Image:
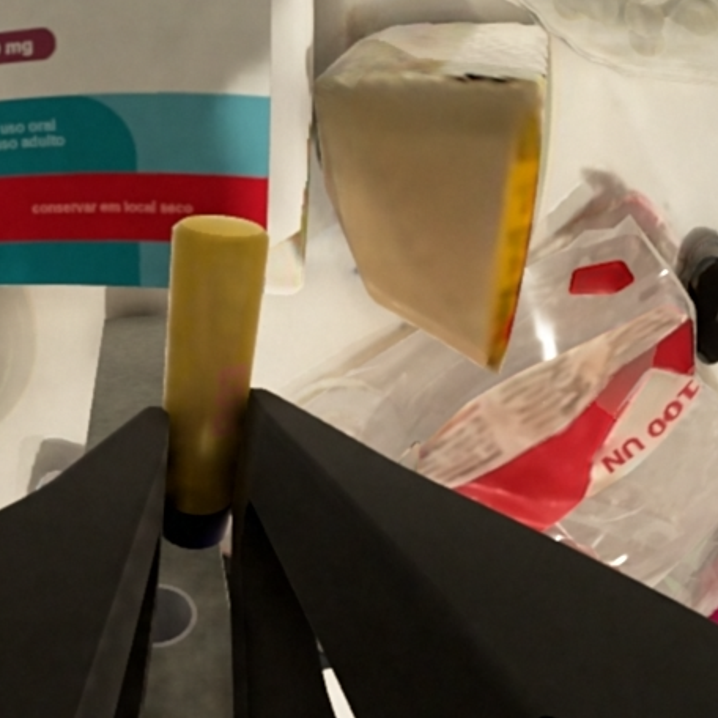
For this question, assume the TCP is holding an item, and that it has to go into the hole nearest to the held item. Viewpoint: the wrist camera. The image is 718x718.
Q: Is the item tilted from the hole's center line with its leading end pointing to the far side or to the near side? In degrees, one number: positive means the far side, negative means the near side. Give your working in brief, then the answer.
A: If it were straight, the item would be seen about 48° from end-on
It's seen about 46° from end-on
Its back end leans 48 - 46 = 2° to the near side, so its leading end points to the far side
=> 2
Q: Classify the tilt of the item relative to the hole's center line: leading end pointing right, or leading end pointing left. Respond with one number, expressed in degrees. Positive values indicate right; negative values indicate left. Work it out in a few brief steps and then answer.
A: Leading end at [191, 533]
30 mm back along its center line: [212, 332]
If it were straight, that would be at [186, 327]
The difference has a component of 25.1 px right
At about 9.16 px/mm, that's 25.1 / 9.16 = 2.7 mm
Its back end leans asin(2.7 / 30) = 5° that way, so its leading end points left
=> -5
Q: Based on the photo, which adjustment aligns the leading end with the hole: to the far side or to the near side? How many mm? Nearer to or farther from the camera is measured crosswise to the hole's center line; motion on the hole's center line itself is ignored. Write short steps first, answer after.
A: Leading end at [191, 533], hole at [154, 614]
Gap along the axis ≈ 18.2 mm
Pushed straight in, it lands at [193, 619]
Its miss has a component of 6.9 px to the near side
Scale that way ≈ 4.75 px/mm
Offset = 6.9 / 4.75 = 1.5 mm
=> 1.5 mm to the far side
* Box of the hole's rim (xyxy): [118, 587, 192, 643]
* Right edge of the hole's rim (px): [192, 612]
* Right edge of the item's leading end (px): [223, 534]
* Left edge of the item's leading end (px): [159, 533]
